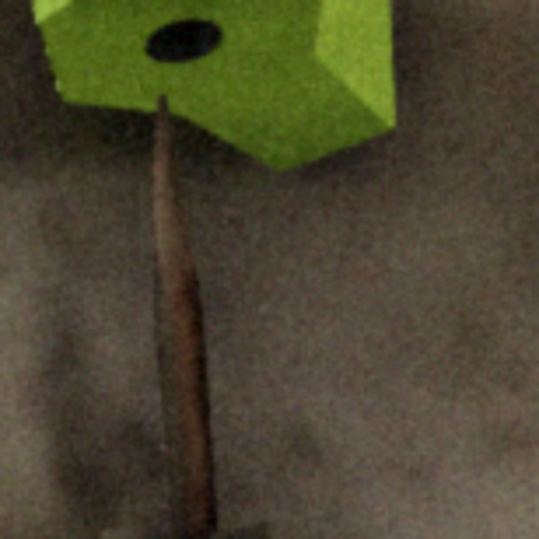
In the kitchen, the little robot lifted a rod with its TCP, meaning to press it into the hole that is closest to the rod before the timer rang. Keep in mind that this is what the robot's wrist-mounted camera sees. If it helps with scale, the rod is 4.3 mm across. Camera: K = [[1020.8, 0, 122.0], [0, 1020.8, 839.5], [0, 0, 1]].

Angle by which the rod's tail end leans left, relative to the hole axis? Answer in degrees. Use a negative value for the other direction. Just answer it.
+1
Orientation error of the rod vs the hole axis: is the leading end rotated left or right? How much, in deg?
1° right
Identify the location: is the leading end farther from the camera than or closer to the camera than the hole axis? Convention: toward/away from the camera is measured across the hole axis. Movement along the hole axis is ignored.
Closer
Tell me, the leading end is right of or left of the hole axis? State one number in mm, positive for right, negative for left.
-2.2
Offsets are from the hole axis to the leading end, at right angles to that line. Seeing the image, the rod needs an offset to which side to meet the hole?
The right
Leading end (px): (161, 97)
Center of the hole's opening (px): (183, 41)
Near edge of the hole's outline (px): (182, 22)
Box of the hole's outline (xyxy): [150, 22, 217, 60]
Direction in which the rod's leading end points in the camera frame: [-0.09, -0.98, -0.20]
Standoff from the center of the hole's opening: 4.7 mm
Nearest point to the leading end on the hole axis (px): (188, 104)
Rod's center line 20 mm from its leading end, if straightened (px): (183, 357)
